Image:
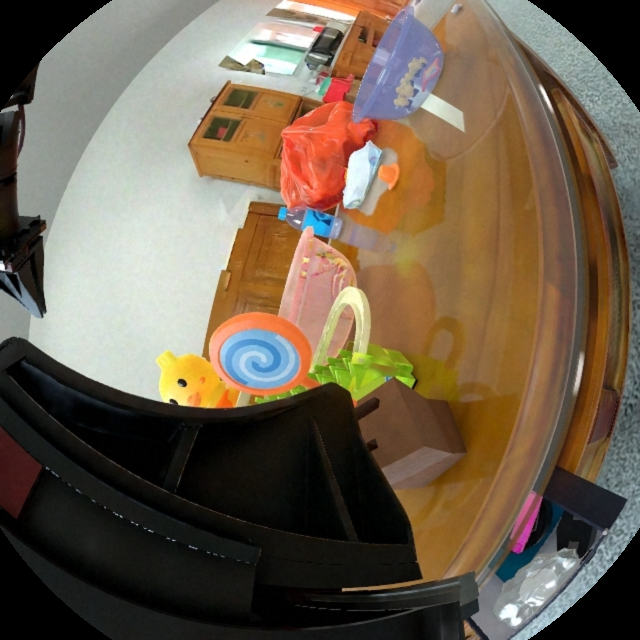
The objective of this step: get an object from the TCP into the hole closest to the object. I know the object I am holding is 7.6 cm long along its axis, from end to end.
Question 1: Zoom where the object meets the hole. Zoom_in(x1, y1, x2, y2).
zoom_in(180, 240, 460, 520)
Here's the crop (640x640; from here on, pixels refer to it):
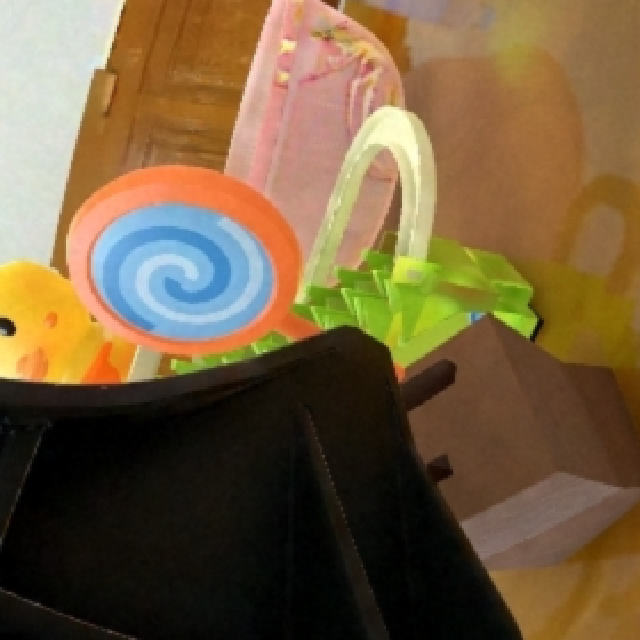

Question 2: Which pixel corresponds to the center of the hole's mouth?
(415, 391)

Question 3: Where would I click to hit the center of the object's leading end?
(400, 376)

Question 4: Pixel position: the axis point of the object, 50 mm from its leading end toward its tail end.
(202, 280)

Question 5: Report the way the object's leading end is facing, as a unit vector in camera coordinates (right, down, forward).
[0.77, 0.49, 0.40]

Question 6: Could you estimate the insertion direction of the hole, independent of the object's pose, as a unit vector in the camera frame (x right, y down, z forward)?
[0.68, 0.48, 0.55]

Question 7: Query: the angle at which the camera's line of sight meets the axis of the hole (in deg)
39 degrees

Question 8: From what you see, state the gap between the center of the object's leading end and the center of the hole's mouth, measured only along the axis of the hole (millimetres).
12 mm

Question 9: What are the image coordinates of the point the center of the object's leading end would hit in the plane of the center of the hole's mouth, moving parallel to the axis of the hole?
(429, 389)

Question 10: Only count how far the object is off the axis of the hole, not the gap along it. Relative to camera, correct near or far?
Far

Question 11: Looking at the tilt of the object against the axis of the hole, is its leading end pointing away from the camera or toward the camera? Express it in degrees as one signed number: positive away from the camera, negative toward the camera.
-10
